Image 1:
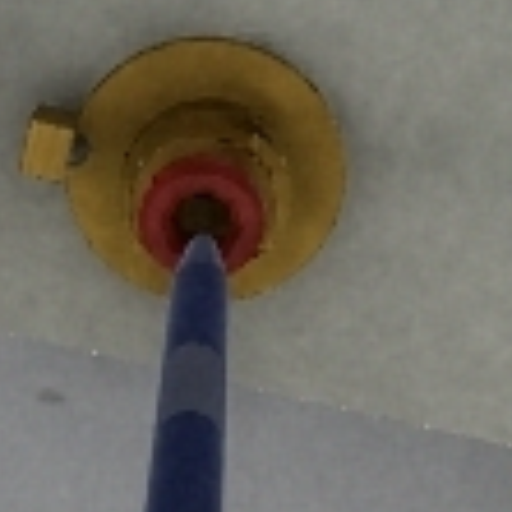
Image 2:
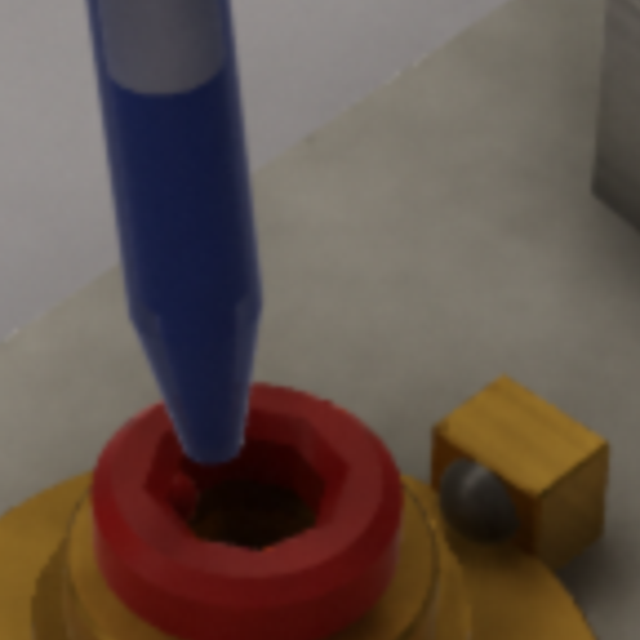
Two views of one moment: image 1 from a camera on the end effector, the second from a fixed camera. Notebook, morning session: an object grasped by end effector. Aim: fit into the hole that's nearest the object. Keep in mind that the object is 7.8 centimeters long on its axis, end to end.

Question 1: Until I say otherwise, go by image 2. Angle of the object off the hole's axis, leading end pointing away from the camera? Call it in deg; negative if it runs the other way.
-3
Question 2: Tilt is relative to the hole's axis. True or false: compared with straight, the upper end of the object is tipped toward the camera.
False
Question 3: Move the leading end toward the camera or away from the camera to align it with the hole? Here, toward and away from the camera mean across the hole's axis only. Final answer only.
Toward
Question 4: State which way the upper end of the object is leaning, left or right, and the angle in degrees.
Left, 5 degrees
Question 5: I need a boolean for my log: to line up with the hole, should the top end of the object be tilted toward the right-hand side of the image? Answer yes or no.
yes
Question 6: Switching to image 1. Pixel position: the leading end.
[203, 244]
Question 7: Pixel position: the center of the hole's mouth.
[201, 225]
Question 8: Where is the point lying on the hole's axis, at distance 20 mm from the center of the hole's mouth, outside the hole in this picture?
[195, 290]
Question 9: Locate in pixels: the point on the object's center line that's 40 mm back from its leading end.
[189, 436]
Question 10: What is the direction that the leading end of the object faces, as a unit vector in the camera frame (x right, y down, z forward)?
[-0.01, -0.33, 0.95]
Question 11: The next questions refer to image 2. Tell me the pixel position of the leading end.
[213, 446]
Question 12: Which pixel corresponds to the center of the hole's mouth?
[246, 477]
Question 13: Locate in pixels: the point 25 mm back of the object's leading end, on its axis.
[170, 101]
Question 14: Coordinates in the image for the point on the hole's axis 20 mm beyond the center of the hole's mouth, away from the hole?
[247, 218]
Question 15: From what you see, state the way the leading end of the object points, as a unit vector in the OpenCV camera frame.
[0.14, 0.82, 0.55]
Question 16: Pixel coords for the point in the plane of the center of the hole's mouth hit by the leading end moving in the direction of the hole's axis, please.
[213, 467]
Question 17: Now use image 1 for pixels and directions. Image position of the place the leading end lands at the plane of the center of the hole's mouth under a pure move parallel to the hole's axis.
[203, 239]
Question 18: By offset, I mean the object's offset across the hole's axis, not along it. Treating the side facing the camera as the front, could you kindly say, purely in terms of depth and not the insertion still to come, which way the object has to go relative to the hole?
Toward the front
